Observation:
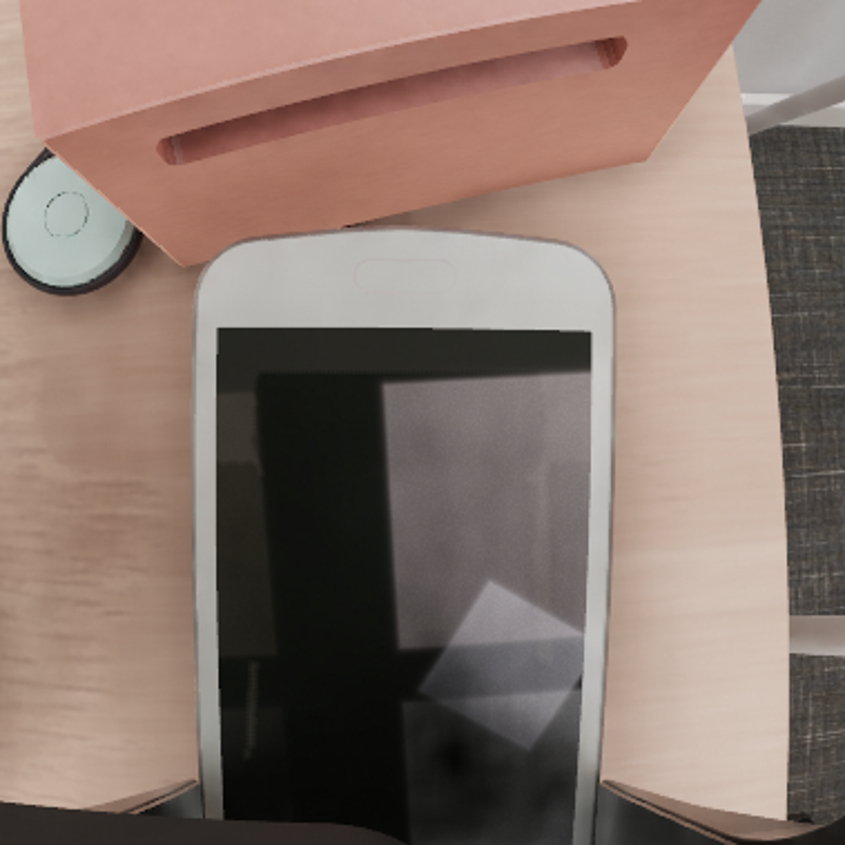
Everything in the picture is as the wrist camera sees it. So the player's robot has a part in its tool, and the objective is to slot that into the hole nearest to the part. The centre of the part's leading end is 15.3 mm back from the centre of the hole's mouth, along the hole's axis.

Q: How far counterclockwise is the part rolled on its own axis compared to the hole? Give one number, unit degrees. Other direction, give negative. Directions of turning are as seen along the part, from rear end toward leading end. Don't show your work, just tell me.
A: 0
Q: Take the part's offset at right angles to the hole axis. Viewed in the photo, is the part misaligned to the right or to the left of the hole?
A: Left
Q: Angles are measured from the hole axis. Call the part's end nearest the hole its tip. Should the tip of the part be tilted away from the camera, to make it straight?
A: Yes
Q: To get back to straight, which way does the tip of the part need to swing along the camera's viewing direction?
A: Away from the camera
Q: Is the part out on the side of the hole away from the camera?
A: Yes
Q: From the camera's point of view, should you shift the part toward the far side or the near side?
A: The near side
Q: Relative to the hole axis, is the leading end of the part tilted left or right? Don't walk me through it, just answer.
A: Right
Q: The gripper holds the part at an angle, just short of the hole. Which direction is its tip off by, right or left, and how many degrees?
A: Right, 14 degrees
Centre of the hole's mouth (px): (394, 96)
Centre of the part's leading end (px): (406, 226)
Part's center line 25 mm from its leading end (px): (404, 382)
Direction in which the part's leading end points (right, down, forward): [0.01, -1.00, -0.03]
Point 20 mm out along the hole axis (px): (427, 222)
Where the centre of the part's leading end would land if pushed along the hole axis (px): (384, 139)
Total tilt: 15°
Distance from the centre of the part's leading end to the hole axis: 17.3 mm
